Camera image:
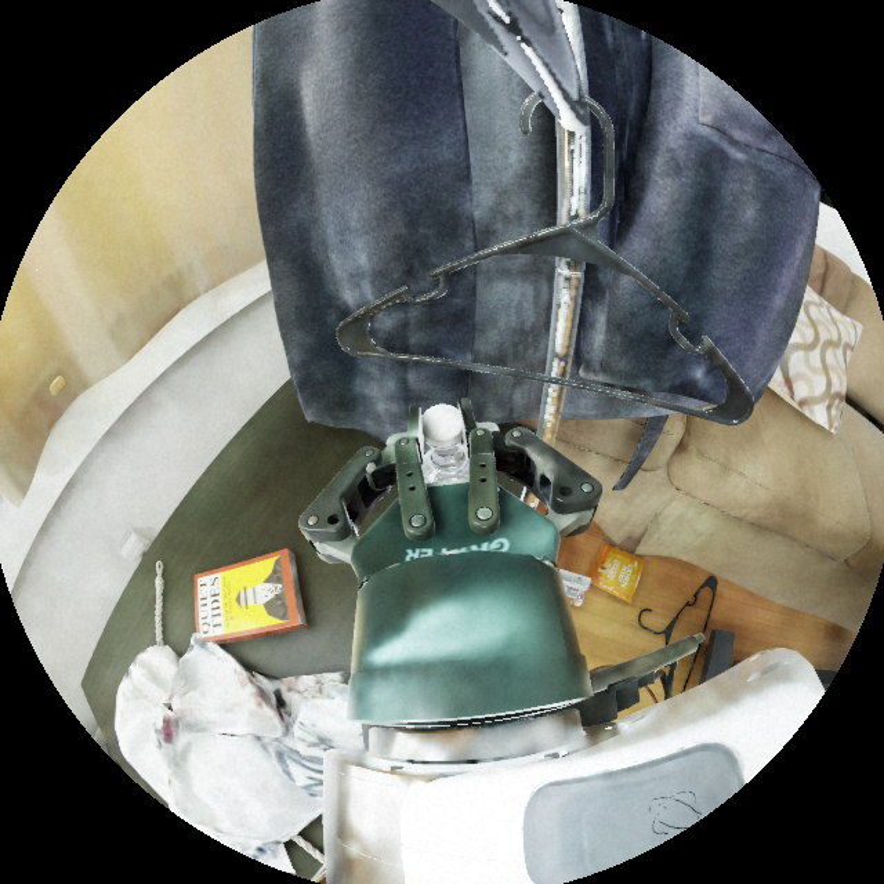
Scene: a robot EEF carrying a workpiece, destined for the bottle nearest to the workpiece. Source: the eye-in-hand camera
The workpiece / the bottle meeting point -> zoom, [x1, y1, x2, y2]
[360, 370, 500, 510]
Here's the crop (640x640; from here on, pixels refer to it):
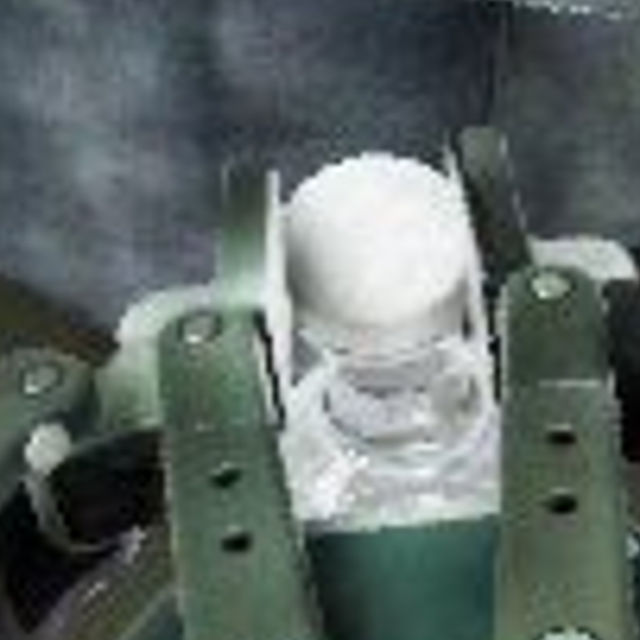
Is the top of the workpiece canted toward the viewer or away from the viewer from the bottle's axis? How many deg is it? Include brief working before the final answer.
If it were straight, the workpiece would be seen about 43° from end-on
It's seen about 28° from end-on
Its top leans 43 - 28 = 15° toward the viewer, so its lower end points away from the viewer
Answer: Toward, 15°
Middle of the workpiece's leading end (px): (380, 277)
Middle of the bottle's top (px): (392, 348)
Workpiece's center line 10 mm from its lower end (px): (374, 243)
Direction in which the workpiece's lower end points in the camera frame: [0.08, 0.44, 0.90]
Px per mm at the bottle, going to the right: 6.5
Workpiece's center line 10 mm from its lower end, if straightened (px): (372, 229)
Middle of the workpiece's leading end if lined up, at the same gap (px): (381, 276)
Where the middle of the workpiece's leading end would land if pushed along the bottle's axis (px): (391, 350)
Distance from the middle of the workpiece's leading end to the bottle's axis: 0.4 mm
